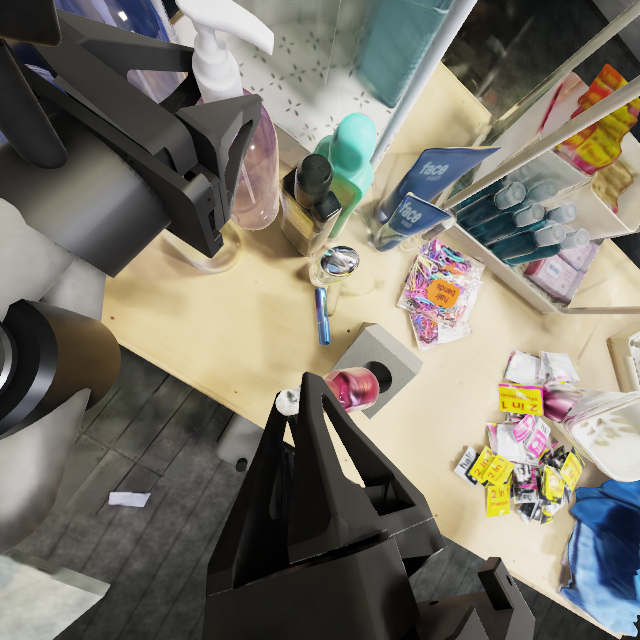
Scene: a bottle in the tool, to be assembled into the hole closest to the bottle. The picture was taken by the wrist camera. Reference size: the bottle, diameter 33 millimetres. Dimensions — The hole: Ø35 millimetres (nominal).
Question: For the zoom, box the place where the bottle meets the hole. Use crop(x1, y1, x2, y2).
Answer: crop(250, 280, 460, 490)
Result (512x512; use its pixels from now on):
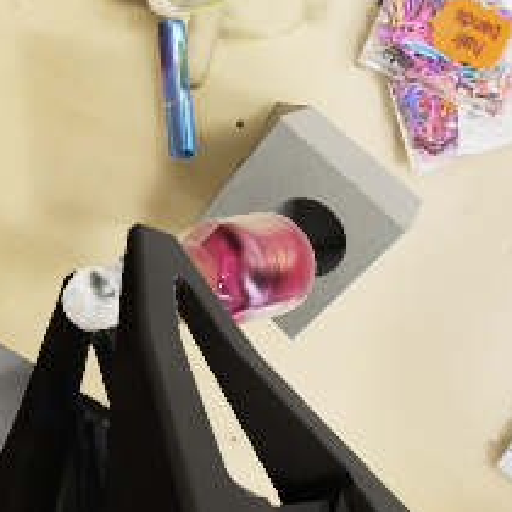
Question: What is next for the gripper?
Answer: Tilt the bottle's tail end 9.2° to the right and 11.2° toward the bottom of the picture, pivoting on its leading end. Move the bottle 5.5 mm to the left and 9.0 mm toward the bottom of the picture. Then push it straight in.
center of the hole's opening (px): (305, 237)
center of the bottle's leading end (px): (275, 260)
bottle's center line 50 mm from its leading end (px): (188, 278)
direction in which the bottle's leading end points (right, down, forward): [0.63, 0.13, 0.76]
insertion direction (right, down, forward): [0.51, -0.08, 0.86]
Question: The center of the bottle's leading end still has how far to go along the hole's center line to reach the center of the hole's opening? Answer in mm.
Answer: Hard to tell from this far: roughly 32 to 59 mm. A closer look would help.
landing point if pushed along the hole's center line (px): (318, 219)
